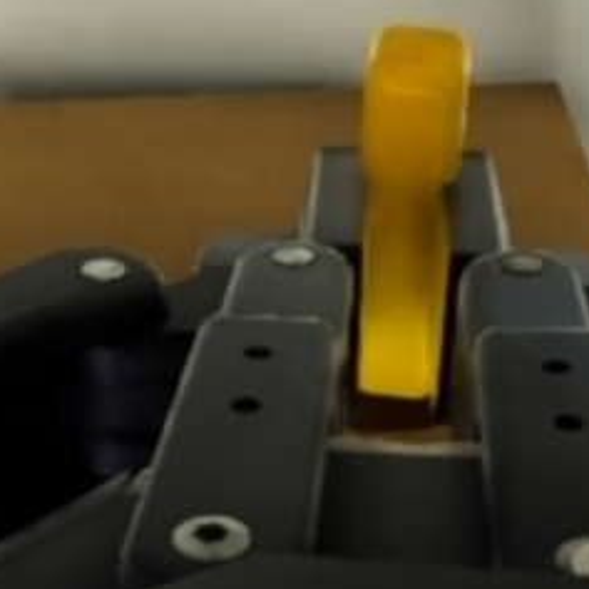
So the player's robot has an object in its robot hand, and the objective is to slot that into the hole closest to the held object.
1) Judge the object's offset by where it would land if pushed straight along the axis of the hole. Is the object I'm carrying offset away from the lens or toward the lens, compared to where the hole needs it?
It's offset away from the lens.
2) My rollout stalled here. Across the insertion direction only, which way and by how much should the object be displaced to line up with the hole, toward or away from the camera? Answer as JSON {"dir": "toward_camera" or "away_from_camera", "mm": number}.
{"dir": "toward_camera", "mm": 2.9}
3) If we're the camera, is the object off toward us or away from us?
away from us
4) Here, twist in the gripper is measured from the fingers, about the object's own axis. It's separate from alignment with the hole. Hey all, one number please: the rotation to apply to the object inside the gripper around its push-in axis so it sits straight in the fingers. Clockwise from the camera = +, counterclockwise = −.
-5°
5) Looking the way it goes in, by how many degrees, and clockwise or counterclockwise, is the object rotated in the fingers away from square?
It's rotated 5° clockwise away from square.
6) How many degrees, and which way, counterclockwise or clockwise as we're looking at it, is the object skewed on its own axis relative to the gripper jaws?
5 degrees clockwise
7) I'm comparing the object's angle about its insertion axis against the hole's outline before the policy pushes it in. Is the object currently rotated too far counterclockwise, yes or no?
No.
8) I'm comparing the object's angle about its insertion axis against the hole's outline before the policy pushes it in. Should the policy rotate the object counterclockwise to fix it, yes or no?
Yes.
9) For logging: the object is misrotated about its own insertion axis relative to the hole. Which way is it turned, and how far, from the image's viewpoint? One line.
clockwise 13 degrees
